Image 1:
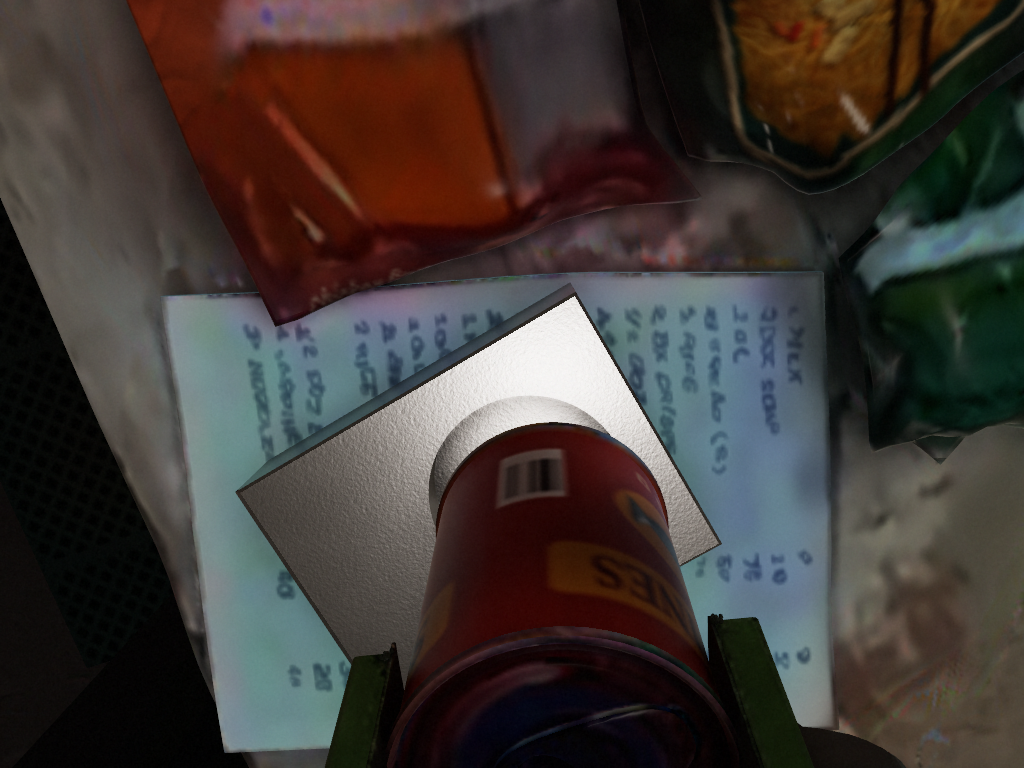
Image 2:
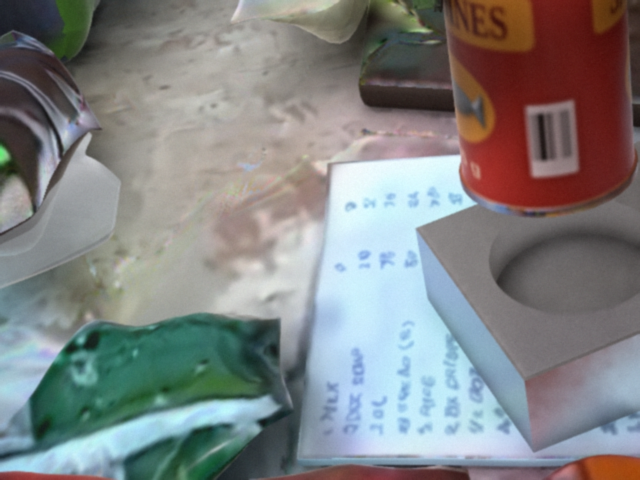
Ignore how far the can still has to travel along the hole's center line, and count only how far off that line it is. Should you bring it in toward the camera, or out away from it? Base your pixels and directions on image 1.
Out away from it
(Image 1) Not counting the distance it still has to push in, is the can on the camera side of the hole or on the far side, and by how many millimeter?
On the camera side, 3.3 mm.
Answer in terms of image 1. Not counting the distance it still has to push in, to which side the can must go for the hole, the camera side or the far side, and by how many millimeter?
To the far side, 3.3 mm.
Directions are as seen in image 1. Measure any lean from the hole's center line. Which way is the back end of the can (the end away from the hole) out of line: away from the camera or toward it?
Away from the camera
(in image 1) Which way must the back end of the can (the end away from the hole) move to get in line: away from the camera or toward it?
Toward it
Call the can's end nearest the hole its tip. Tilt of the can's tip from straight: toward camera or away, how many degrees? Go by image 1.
Toward, 8°
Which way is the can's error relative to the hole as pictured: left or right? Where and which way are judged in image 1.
Right
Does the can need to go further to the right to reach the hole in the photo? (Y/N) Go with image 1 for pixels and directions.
N
